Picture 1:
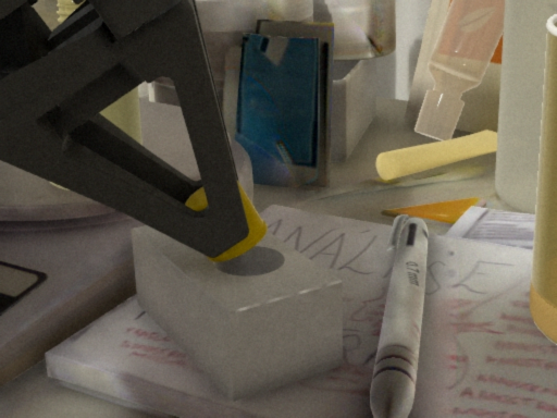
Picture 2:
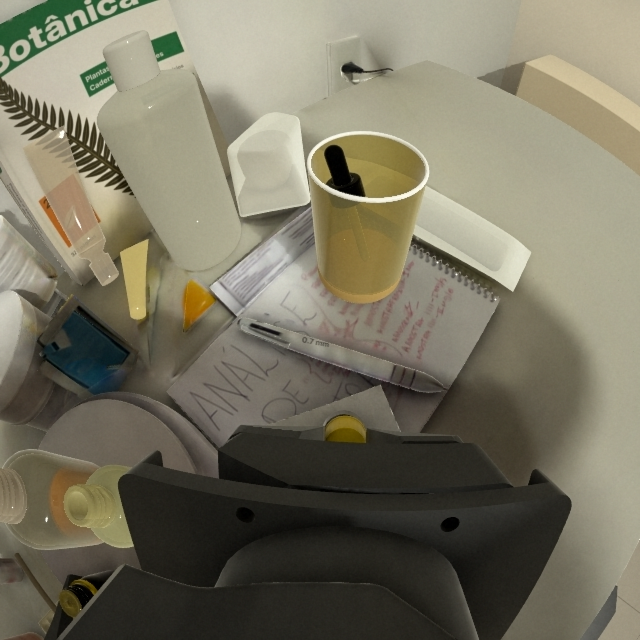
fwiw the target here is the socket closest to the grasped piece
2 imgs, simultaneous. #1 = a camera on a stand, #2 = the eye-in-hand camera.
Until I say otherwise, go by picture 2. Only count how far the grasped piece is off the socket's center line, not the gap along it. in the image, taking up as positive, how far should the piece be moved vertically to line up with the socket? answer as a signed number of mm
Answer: +4 mm
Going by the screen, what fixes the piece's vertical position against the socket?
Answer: Bring it higher
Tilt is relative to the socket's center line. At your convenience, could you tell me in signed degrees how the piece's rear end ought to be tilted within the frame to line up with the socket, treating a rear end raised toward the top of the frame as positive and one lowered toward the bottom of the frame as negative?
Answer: +24°
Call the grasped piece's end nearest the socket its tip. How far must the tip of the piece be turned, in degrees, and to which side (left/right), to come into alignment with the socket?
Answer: 2 degrees, left
